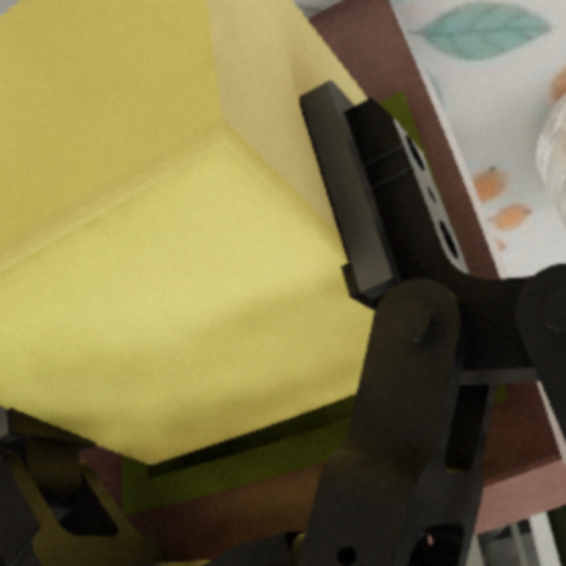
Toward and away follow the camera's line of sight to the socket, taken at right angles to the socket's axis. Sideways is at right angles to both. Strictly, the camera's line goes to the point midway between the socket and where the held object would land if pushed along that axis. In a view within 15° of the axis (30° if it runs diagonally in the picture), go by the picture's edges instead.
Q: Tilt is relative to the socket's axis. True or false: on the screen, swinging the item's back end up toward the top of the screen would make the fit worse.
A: False
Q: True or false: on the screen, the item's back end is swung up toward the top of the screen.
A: False
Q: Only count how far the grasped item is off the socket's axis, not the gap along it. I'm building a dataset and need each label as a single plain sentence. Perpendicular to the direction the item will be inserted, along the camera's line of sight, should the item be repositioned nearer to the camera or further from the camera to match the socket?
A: It should be repositioned further from the camera.
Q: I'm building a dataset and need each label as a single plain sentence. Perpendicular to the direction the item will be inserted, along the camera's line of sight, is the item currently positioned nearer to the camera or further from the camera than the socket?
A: It is positioned nearer to the camera.
